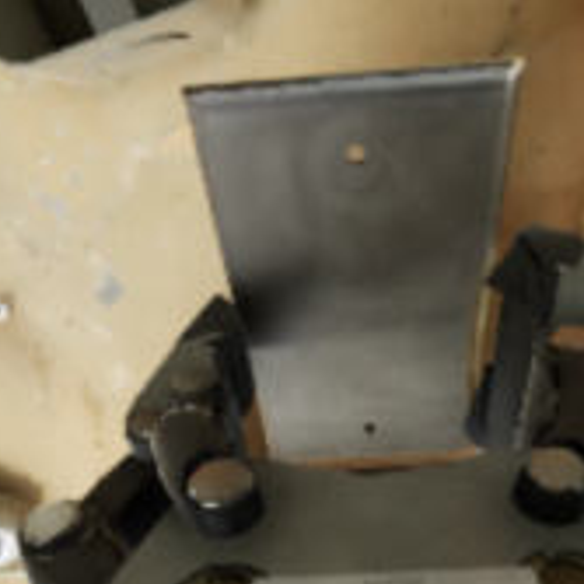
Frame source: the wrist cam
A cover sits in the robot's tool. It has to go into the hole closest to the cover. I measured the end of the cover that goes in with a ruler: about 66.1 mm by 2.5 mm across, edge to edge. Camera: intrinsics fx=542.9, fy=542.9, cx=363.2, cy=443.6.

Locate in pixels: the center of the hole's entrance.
(362, 476)
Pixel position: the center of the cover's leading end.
(370, 456)
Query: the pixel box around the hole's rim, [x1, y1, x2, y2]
[259, 461, 467, 490]
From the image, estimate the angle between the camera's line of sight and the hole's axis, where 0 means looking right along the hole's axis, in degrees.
40.2°
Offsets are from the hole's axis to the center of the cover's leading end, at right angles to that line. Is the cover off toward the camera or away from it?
away
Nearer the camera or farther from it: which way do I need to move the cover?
Nearer the camera.
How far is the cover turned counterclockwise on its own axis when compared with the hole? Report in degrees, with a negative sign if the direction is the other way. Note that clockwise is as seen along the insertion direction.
-0.9
